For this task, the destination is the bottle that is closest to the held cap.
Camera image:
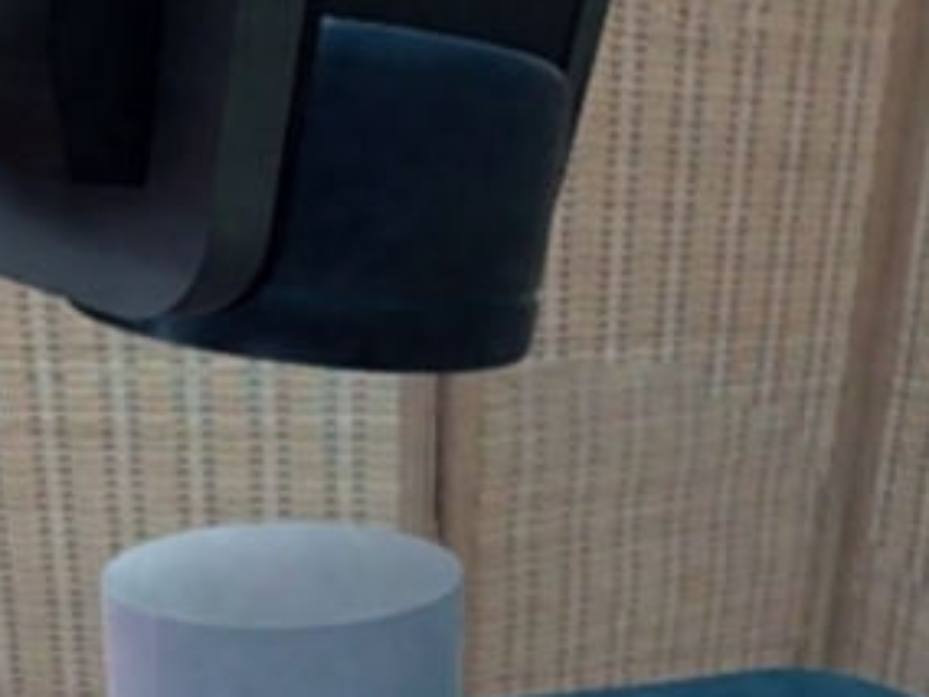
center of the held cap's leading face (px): (298, 323)
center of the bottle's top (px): (281, 564)
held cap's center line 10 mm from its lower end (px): (316, 171)
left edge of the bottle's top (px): (101, 566)
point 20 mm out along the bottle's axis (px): (278, 290)
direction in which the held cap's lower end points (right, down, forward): [-0.12, 0.93, 0.35]
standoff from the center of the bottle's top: 17.8 mm
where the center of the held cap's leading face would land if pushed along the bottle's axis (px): (299, 569)
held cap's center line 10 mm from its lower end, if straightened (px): (297, 171)

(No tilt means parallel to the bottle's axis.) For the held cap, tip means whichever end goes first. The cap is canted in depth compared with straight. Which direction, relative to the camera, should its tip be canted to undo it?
Toward the camera

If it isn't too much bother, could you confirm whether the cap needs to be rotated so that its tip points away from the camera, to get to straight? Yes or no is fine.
No

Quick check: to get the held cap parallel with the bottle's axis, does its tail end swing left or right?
left
